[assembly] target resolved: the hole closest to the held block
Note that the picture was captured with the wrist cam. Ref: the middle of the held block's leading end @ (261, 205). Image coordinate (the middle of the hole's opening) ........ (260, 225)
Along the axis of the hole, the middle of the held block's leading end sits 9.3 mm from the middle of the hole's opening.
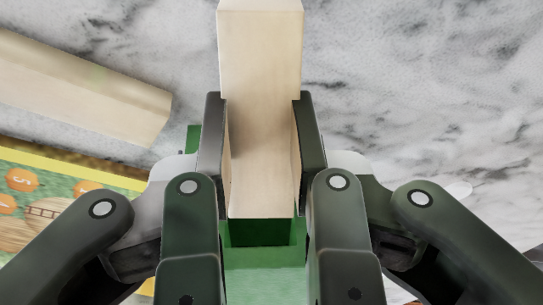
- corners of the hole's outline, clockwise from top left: (225, 206), (293, 204), (297, 245), (224, 248)
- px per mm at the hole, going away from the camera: 2.2

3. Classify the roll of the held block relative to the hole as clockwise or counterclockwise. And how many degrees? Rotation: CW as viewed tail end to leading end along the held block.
clockwise, 2°

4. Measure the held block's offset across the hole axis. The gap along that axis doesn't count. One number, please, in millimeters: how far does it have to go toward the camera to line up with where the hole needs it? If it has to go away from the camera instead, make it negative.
+3 mm

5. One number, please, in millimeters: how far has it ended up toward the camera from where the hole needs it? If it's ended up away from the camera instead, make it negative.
-3 mm
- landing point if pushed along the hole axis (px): (261, 217)

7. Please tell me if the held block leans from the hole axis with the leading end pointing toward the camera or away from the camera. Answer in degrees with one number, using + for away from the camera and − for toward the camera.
-19

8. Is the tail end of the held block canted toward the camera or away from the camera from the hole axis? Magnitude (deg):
away, 19°
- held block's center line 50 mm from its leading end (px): (260, 85)

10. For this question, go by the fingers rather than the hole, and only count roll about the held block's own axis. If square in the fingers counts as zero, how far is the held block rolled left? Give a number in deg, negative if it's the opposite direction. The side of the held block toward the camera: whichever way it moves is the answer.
2
